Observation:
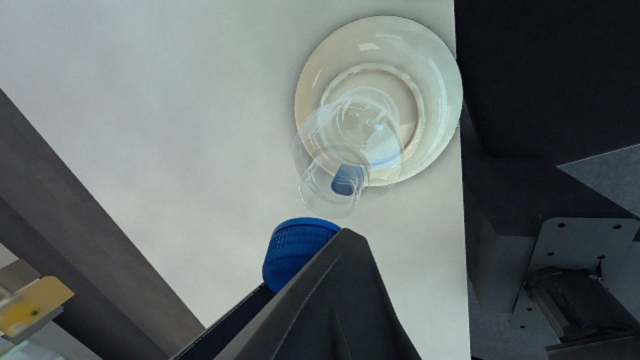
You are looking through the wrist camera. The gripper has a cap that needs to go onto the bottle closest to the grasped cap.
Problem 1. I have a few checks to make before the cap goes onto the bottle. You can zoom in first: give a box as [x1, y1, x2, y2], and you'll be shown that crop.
[250, 130, 460, 340]
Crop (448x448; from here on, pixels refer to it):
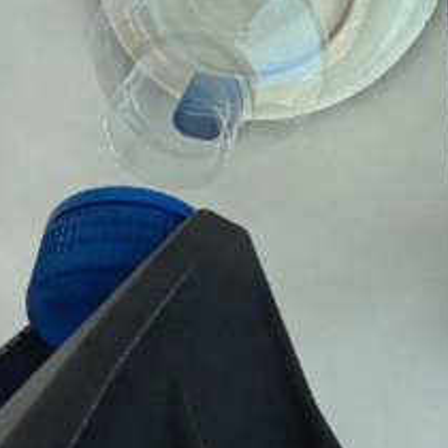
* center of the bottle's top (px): (165, 137)
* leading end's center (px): (130, 240)
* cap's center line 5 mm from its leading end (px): (127, 265)
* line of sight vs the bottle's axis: 36°
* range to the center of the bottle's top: 8.7 cm
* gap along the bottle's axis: 14.4 mm
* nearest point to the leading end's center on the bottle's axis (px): (143, 181)
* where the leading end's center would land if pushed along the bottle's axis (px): (152, 192)
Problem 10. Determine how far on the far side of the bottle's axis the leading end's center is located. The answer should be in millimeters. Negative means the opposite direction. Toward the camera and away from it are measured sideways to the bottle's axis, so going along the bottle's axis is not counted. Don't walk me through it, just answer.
14.8
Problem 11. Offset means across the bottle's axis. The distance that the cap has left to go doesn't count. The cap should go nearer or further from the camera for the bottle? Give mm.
Nearer, 14.8 mm.
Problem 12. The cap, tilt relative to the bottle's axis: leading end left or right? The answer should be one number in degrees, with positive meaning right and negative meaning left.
-15
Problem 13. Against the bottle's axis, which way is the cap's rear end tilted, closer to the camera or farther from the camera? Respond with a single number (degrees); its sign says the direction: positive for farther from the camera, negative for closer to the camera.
6
